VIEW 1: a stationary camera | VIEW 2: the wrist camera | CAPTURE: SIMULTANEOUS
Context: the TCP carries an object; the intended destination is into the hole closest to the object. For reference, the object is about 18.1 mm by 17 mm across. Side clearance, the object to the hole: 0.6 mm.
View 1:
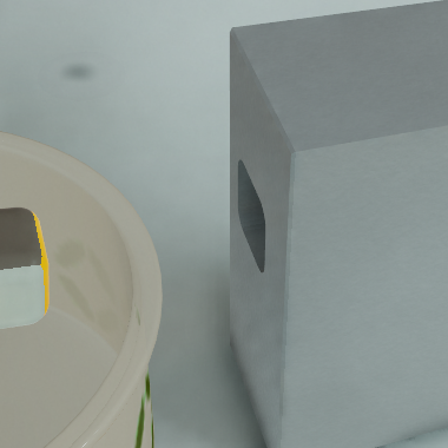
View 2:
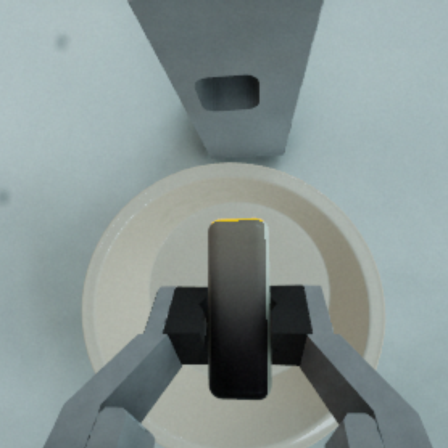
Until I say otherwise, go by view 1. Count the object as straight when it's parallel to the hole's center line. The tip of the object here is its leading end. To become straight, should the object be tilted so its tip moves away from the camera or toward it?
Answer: It should be tilted so its tip moves toward the camera.
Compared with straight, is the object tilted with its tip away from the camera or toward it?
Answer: It's tilted with its tip away from the camera.
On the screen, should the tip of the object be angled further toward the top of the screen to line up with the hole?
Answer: Yes
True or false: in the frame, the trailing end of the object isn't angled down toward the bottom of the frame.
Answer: True
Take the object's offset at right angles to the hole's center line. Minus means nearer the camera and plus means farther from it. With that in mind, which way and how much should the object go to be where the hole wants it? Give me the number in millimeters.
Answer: +2 mm
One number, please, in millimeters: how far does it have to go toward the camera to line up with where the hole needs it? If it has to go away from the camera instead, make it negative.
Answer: -2 mm
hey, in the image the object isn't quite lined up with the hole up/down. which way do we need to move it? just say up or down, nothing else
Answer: up
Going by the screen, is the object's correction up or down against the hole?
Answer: The correction is up on the screen.
